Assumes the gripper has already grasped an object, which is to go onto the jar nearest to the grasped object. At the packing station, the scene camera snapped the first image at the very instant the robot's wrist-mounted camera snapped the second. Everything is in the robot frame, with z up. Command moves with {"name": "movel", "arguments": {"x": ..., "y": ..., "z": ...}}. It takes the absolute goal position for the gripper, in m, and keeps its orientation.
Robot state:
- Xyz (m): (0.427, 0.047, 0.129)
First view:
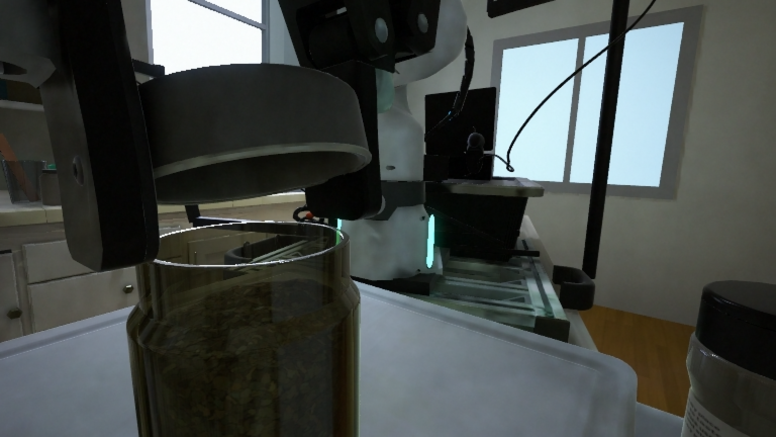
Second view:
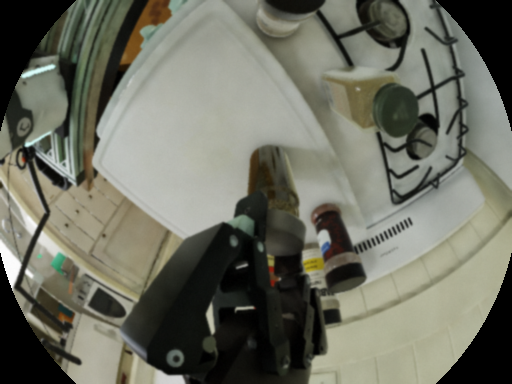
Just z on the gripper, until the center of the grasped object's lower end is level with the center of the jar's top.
{"name": "movel", "arguments": {"x": 0.427, "y": 0.047, "z": 0.118}}
